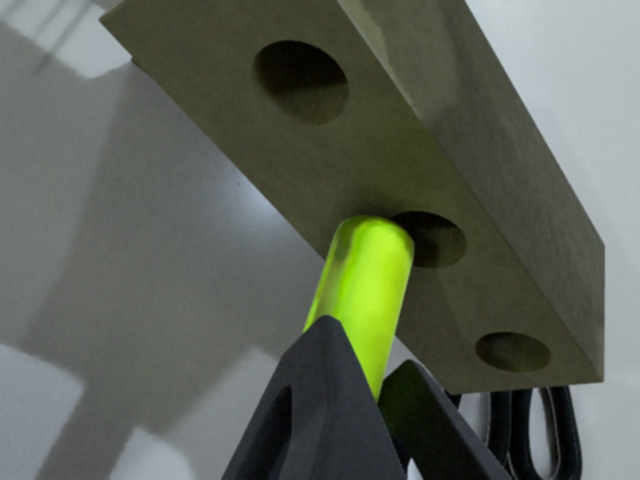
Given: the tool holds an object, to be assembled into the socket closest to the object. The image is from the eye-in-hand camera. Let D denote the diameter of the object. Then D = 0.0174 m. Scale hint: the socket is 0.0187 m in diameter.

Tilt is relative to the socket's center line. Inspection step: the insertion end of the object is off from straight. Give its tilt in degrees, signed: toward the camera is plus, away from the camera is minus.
7°
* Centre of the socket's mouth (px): (423, 240)
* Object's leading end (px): (376, 236)
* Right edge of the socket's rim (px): (466, 251)
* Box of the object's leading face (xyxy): [338, 212, 415, 258]
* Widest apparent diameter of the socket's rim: 88 px
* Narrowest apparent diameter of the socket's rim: 55 px
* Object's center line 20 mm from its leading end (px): (352, 318)
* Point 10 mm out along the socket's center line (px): (414, 277)
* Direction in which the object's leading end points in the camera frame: [0.28, -0.82, 0.50]
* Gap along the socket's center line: 2.2 mm
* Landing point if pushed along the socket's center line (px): (378, 228)
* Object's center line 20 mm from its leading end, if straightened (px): (354, 312)
